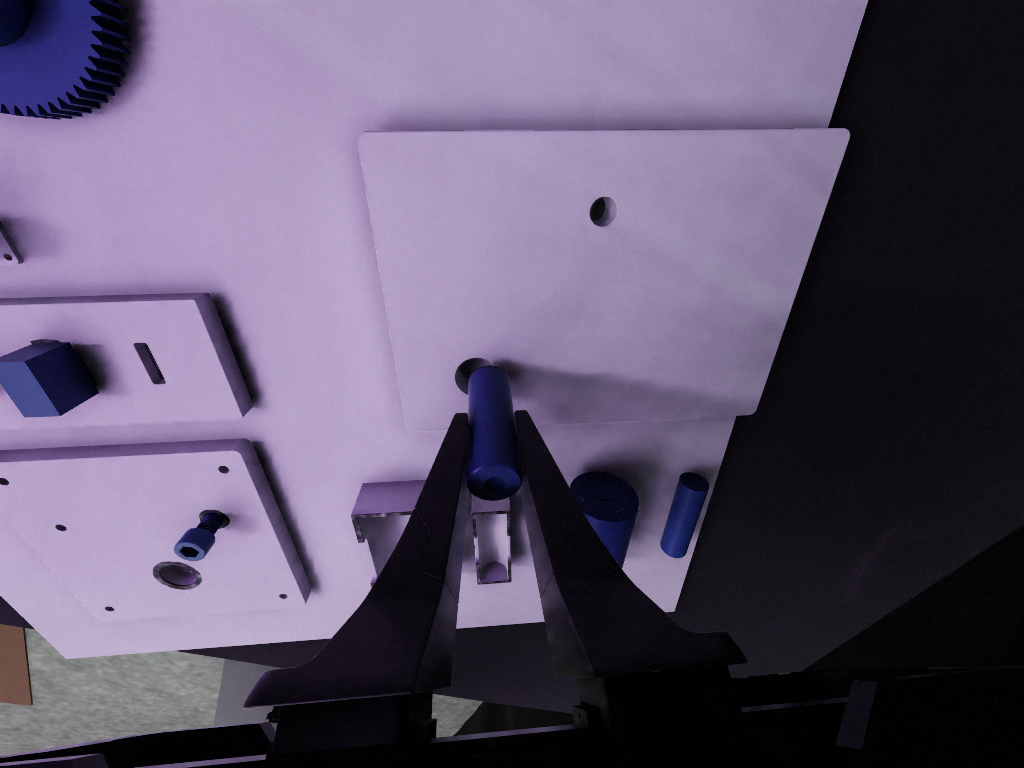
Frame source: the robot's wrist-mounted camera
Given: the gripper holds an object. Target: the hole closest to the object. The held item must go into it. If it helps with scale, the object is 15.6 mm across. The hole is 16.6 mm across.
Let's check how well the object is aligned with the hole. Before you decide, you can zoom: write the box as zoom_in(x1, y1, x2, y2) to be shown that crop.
zoom_in(390, 300, 590, 500)
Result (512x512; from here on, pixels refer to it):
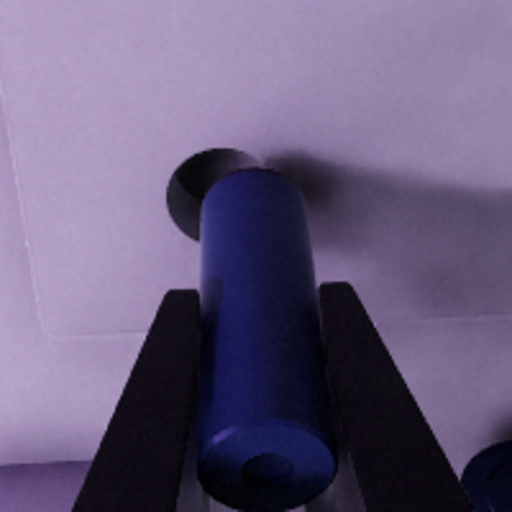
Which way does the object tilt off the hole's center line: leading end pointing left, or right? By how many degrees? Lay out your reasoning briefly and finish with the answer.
Leading end at (254, 209)
30 mm back along its center line: (261, 350)
If it were straight, that would be at (259, 326)
The difference has a component of 2.2 px right
At about 8.11 px/mm, that's 2.2 / 8.11 = 0.3 mm
Its back end leans asin(0.3 / 30) = 1° that way, so its leading end points left
Answer: Left, 1°
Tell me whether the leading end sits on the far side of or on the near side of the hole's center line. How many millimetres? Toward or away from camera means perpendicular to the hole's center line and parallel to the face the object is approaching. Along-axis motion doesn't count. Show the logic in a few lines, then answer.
Leading end at (254, 209), hole at (222, 199)
Gap along the axis ≈ 4.5 mm
Pushed straight in, it lands at (253, 195)
Its miss has a component of 3.5 px to the near side
Scale that way ≈ 5.81 px/mm
Offset = 3.5 / 5.81 = 0.6 mm
Answer: Near side, 0.6 mm
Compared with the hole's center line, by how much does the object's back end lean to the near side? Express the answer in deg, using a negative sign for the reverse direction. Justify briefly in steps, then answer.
Leading end at (254, 209)
30 mm back along its center line: (261, 350)
If it were straight, that would be at (259, 326)
The difference has a component of 24.9 px to the far side
At about 6.62 px/mm, that's 24.9 / 6.62 = 3.8 mm
Its back end leans asin(3.8 / 30) = 7° that way, so its leading end points to the near side
Answer: -7
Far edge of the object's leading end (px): (254, 250)
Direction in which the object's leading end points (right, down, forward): [-0.08, -0.59, 0.80]
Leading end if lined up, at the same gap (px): (222, 213)
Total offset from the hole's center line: 4.7 mm
